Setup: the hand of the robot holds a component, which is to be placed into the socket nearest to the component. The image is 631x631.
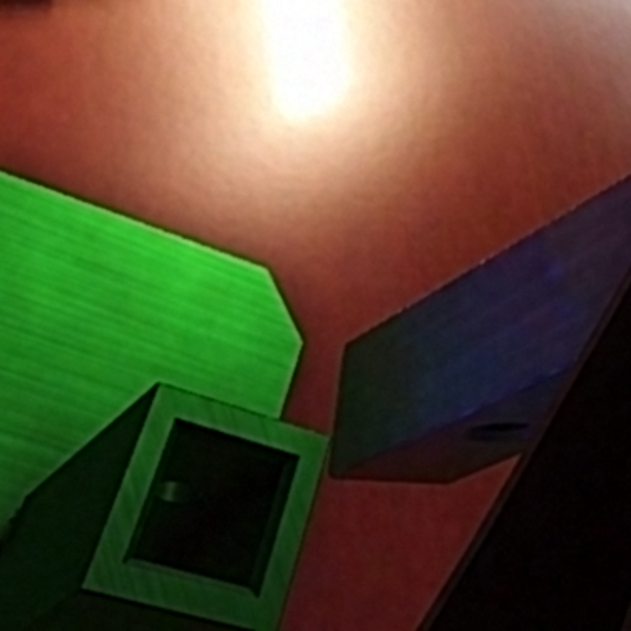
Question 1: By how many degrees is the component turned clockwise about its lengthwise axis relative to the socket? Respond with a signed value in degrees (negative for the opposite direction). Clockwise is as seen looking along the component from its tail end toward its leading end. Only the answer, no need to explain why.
-12
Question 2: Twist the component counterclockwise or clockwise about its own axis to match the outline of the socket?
clockwise
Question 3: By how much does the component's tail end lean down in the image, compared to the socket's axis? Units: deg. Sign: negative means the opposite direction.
7
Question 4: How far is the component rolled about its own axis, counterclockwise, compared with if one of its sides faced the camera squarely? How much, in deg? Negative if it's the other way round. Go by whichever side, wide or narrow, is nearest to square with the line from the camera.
-28
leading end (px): (385, 419)
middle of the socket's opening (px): (216, 506)
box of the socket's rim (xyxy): [128, 423, 294, 592]
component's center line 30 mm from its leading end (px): (521, 350)
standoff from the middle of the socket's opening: 32.9 mm
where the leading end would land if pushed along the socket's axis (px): (255, 510)
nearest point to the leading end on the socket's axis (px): (344, 413)
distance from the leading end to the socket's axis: 4.9 mm
